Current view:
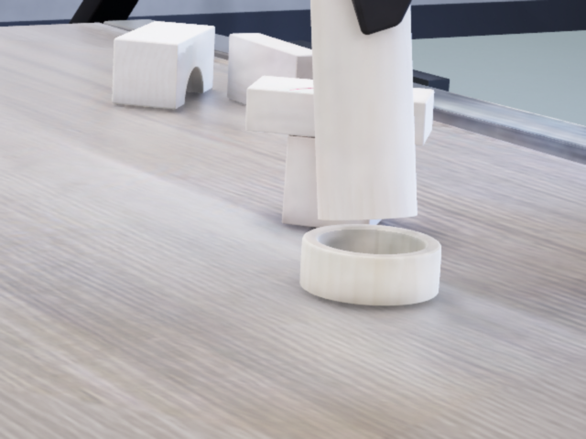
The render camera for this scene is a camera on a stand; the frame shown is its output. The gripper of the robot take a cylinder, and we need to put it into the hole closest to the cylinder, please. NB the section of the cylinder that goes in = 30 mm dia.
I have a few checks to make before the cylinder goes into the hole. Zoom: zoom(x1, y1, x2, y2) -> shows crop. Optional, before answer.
zoom(220, 0, 540, 320)
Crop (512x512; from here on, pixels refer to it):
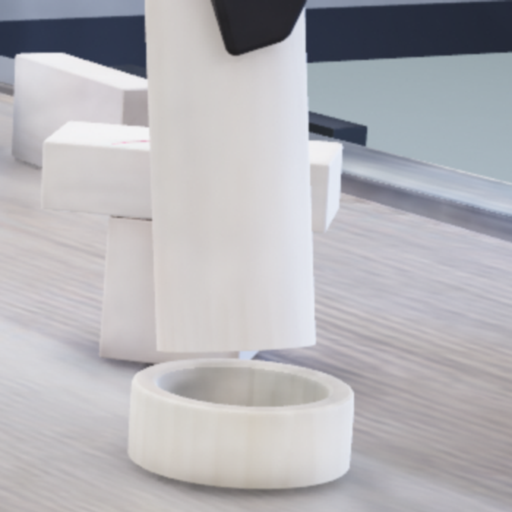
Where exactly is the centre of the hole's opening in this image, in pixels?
(243, 383)
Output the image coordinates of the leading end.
(236, 347)
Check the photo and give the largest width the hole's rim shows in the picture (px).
175 px
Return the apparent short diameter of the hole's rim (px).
42 px
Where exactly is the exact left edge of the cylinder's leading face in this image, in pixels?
(156, 350)
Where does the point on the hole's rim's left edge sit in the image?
(154, 377)
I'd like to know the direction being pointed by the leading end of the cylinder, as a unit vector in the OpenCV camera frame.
[0.04, 1.00, 0.05]
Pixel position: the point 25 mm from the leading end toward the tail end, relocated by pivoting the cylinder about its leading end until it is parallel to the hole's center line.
(244, 217)
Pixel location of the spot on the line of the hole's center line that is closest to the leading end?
(245, 347)
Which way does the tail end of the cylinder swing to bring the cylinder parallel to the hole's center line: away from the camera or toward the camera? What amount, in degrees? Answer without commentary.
toward, 10 degrees
